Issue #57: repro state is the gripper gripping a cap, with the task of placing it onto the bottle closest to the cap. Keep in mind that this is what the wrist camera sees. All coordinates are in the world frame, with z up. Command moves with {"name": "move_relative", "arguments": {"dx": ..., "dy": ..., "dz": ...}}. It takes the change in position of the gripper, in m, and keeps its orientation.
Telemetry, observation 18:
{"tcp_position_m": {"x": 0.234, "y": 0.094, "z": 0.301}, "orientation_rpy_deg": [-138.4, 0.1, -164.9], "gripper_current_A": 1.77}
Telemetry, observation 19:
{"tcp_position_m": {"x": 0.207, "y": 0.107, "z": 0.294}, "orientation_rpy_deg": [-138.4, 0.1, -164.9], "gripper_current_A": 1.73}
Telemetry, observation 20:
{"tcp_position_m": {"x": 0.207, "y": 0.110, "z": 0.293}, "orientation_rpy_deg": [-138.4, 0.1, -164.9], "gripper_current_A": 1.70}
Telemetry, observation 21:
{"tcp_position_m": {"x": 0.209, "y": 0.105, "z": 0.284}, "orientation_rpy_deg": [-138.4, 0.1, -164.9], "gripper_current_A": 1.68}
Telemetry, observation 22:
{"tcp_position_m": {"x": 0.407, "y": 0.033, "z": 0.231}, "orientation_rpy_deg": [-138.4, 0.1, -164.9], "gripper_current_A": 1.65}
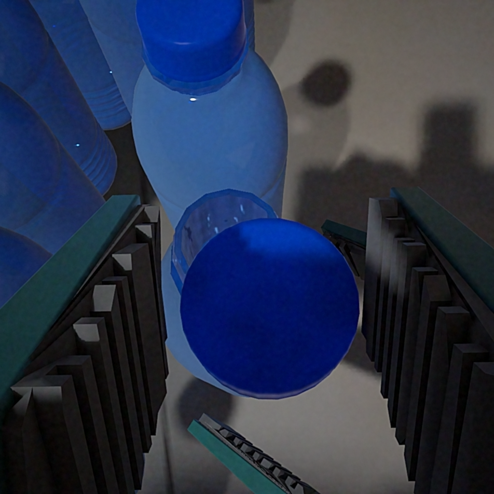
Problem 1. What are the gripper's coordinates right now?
{"x": 0.407, "y": 0.033, "z": 0.231}
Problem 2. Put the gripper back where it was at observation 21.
{"name": "move_relative", "arguments": {"dx": -0.198, "dy": 0.072, "dz": 0.053}}
